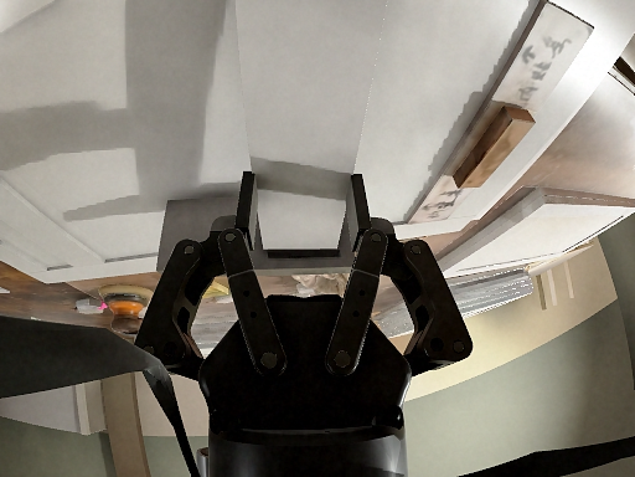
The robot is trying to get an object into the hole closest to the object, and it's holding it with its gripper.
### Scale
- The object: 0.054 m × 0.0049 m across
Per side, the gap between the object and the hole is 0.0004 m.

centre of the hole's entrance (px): (303, 254)
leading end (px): (300, 246)
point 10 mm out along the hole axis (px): (303, 249)
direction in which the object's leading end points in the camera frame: [-0.06, 0.55, 0.83]

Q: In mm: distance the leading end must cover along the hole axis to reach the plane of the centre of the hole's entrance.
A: Hard to tell from this far: about 0 to 12 mm. A closer look would help.
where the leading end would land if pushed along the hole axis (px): (300, 248)

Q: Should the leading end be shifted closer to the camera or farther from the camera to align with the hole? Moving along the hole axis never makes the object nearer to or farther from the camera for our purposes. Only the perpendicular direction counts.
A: closer

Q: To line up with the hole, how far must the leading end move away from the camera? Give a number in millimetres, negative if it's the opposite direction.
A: -4.6

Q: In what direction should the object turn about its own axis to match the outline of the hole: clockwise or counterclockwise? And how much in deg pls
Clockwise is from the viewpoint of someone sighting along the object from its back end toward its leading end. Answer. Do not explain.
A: 1° counterclockwise

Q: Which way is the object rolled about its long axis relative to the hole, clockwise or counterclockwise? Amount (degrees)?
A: 1° clockwise

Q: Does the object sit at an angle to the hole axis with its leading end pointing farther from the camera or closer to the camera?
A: closer

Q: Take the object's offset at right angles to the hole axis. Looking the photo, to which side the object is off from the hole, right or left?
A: Left
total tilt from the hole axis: 10°
